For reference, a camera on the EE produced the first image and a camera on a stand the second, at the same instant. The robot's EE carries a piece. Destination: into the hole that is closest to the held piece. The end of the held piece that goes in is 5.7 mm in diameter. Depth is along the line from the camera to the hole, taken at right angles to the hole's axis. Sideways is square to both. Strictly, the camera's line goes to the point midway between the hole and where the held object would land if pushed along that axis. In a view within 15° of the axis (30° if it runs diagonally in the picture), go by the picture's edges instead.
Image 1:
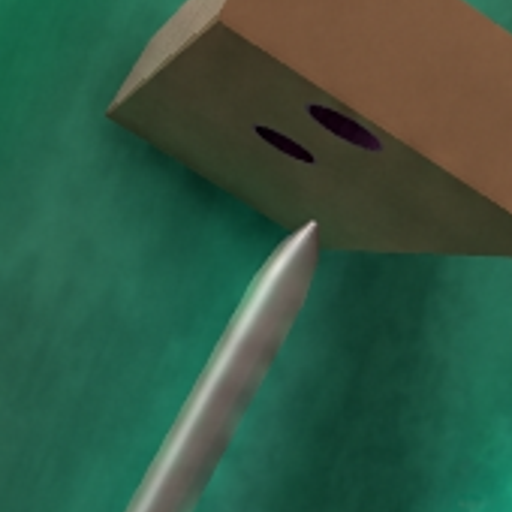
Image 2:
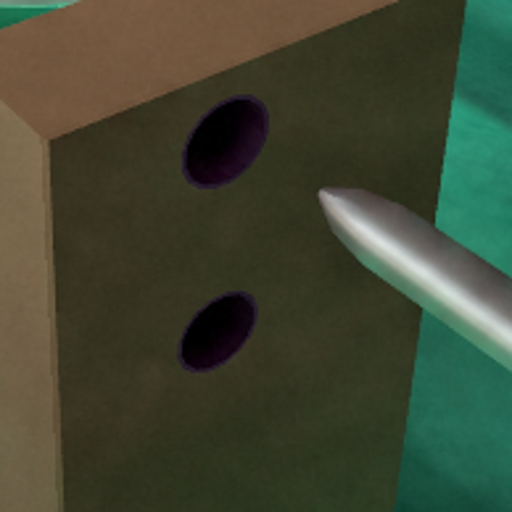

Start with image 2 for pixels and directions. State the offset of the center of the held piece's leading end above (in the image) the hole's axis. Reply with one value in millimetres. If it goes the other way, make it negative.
+1.9
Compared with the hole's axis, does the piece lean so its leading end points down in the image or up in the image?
down
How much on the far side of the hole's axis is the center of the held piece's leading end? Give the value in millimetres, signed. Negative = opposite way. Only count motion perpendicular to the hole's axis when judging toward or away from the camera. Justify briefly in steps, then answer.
Image 2: leading end at (323,193), hole at (225,142)
Image 1: leading end at (314,223), hole at (344,127)
Let g be the gap along the axis, d the offset away from image 2's camera, and s the offset downward in image 2
s ≈ -1.9 mm
In image 2 it looks 9.0 mm out along the axis: 0.78 g + 0.63 d + 0.01 s = 9.0
In image 1 it looks 10.2 mm out along the axis: 0.97 g + 0.22 d + 0.11 s = 10.2
Solving: g = 10.4 mm, d = 1.4 mm
=> +1.4
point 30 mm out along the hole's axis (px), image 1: (201,378)
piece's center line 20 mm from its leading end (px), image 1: (221,394)
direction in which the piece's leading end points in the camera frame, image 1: [0.47, -0.84, 0.27]
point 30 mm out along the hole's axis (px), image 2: (464,339)
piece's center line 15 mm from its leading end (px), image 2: (446,279)
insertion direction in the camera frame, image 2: [-0.56, -0.51, 0.65]
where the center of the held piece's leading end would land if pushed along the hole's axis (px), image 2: (247,132)
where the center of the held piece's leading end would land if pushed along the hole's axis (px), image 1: (362,139)
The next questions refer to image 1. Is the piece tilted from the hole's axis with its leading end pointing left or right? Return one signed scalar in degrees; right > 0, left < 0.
-1
